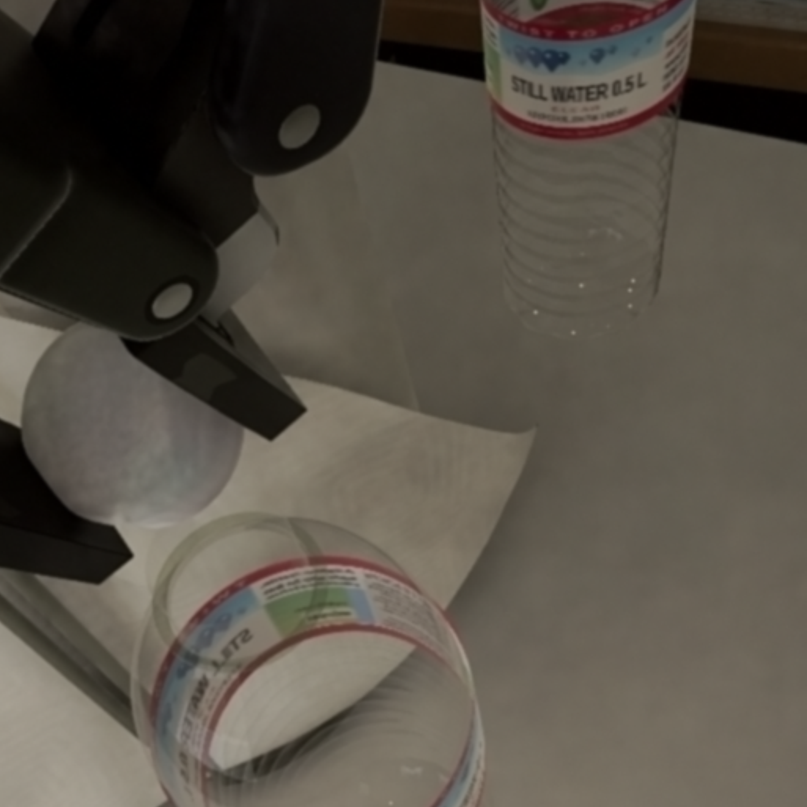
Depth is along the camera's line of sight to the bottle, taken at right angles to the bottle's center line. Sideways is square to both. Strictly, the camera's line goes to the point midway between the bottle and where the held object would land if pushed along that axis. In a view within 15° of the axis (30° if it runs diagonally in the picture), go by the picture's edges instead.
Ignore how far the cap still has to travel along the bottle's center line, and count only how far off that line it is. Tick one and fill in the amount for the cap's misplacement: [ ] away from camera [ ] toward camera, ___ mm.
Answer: Away from camera, 14.9 mm
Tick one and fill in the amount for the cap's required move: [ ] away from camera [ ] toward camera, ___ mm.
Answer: Toward camera, 14.9 mm
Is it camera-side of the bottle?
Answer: No.
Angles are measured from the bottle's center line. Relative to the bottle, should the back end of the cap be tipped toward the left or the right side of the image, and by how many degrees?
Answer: Toward the right side, 17 degrees
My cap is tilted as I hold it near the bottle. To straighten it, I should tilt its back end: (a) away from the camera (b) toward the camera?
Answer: a
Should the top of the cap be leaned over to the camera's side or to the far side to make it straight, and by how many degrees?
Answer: To the far side, 24 degrees.
